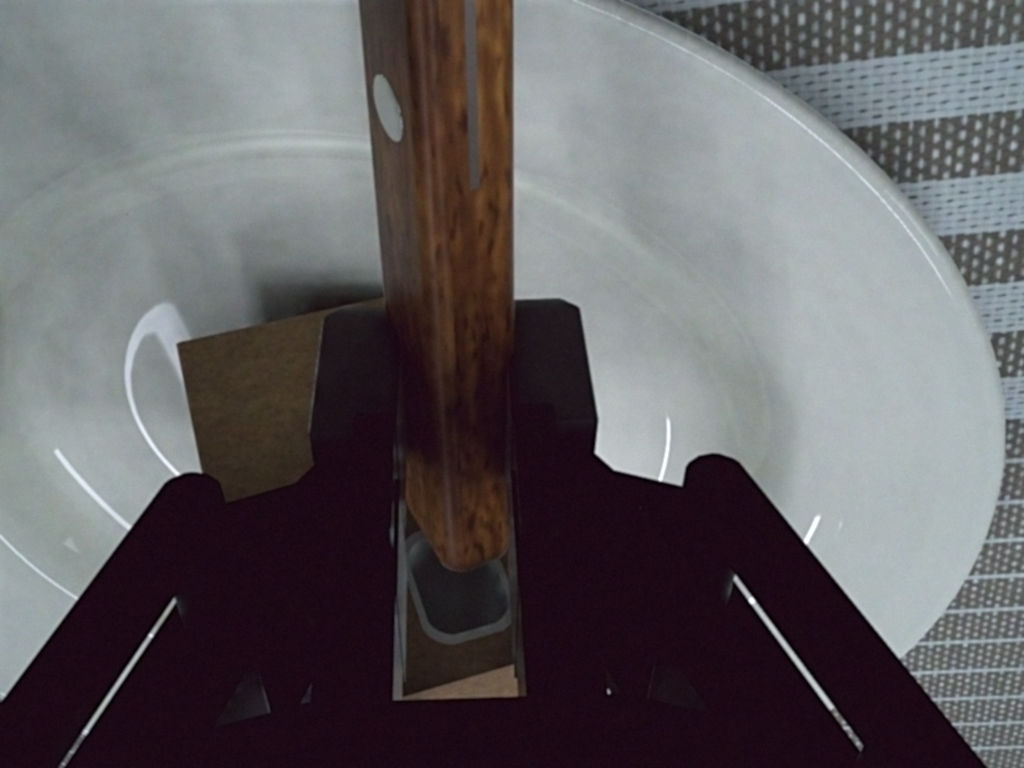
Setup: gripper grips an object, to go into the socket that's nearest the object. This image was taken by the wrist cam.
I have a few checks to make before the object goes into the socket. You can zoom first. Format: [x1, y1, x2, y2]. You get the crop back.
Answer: [130, 170, 710, 750]
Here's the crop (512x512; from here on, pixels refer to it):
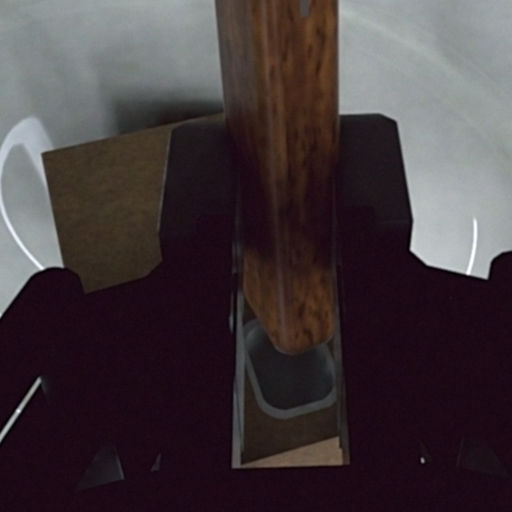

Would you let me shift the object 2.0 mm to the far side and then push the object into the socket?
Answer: Not yet. Turn the object 10° clockwise, as seen from its tail end. Then make that move, and slide it straight in.

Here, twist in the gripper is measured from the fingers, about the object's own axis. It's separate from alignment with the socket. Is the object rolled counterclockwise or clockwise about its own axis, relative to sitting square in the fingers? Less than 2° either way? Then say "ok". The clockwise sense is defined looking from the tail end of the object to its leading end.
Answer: Counterclockwise

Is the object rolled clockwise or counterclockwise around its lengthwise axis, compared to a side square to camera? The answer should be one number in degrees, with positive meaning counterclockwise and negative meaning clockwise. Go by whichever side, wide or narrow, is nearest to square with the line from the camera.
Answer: 25

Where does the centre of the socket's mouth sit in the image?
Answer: (289, 361)

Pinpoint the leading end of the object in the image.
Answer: (289, 318)

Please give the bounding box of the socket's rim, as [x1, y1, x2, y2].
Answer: [245, 316, 334, 410]

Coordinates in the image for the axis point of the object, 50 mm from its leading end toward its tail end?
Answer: (278, 39)

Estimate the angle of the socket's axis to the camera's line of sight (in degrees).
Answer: 35°

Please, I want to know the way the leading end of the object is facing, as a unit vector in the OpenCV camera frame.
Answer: [-0.01, 0.69, 0.73]

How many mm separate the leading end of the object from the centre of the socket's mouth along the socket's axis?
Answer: 13.4 mm

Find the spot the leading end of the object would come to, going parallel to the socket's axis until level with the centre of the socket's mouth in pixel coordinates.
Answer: (292, 372)

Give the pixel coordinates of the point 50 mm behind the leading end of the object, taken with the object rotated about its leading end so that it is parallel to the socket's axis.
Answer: (275, 37)

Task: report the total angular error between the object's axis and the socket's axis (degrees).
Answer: 1°
